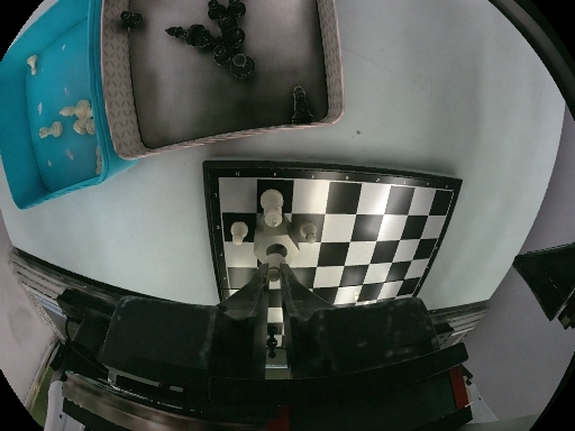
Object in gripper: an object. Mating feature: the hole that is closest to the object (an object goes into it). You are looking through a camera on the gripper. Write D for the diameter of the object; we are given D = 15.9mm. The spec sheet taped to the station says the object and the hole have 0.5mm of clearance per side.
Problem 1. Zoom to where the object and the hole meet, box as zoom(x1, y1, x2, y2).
zoom(210, 230, 330, 350)
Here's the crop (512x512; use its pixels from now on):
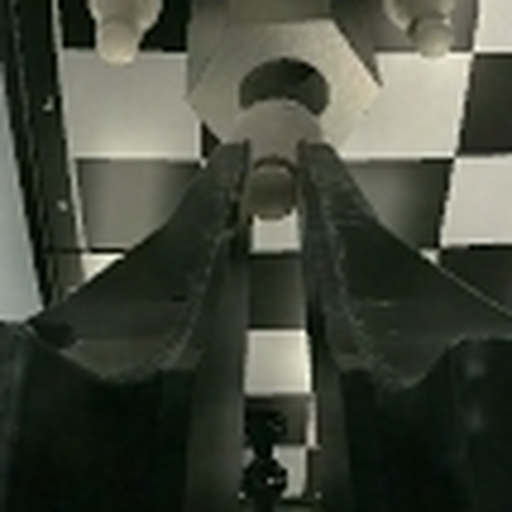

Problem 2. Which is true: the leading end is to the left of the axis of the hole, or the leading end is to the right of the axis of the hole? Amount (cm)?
Left, 0.18 cm

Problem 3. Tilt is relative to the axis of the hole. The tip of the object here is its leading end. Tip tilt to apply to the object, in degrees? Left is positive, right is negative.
+4°

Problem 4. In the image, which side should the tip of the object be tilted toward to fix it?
Left

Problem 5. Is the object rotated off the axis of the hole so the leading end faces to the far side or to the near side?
Far side

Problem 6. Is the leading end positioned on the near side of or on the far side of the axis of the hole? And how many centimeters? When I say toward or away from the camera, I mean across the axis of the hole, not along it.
Near side, 0.35 cm

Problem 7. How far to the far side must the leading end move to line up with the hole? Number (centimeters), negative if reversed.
0.35
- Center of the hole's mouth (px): [284, 95]
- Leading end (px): [277, 142]
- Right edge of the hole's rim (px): [329, 92]
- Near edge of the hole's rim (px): [280, 58]
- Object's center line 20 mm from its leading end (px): [271, 193]
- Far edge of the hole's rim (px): [287, 131]
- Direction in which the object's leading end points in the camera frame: [0.00, -0.17, 0.98]
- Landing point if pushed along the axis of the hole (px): [273, 81]
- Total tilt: 17°
